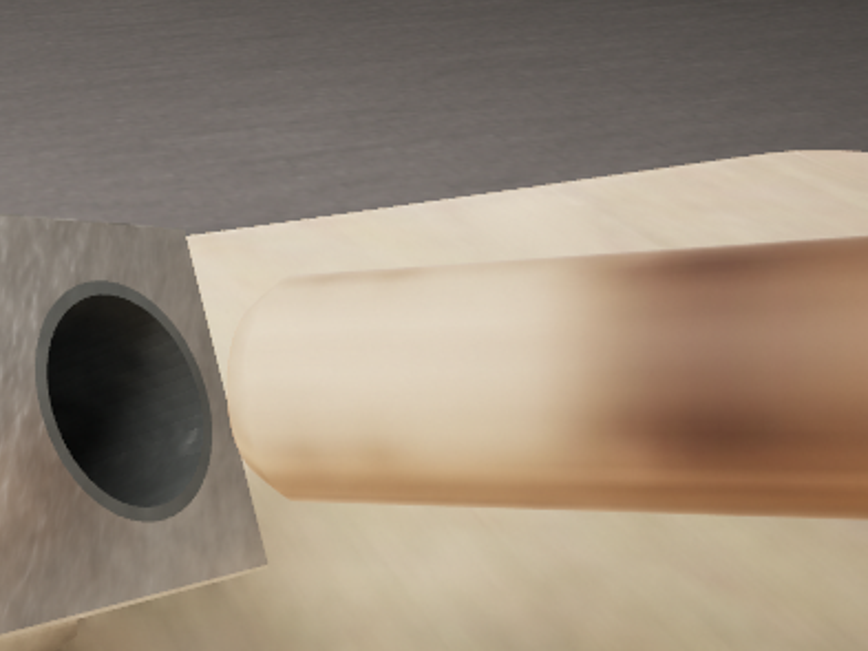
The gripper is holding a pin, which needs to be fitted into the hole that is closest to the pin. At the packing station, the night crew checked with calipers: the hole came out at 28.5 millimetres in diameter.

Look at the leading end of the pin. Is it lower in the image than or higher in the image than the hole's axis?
lower
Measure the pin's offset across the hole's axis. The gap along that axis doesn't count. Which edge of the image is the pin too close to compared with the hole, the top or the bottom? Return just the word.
bottom
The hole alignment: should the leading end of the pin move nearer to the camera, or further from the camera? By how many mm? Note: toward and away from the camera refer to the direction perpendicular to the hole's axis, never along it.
1.5 mm nearer
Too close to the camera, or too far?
Too far.
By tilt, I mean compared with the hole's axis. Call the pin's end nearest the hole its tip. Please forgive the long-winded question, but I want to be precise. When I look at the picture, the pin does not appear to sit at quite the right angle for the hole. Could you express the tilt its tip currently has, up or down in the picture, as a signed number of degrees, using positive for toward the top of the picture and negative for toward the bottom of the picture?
+16°
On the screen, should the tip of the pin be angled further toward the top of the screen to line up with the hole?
No
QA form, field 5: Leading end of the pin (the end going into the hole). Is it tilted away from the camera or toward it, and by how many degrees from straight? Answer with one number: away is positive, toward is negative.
-6°
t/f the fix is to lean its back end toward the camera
true
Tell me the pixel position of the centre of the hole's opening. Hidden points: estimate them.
(129, 399)
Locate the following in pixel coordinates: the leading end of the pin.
(271, 388)
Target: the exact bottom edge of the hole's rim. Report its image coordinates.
(166, 503)
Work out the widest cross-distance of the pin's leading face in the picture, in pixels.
197
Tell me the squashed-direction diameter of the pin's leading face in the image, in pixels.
92
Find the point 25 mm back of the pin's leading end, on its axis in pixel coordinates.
(472, 385)
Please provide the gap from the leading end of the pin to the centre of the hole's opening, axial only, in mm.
20.6
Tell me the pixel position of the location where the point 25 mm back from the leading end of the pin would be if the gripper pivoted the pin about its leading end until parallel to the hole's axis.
(450, 326)
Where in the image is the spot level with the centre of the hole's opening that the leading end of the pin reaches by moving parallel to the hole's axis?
(149, 431)
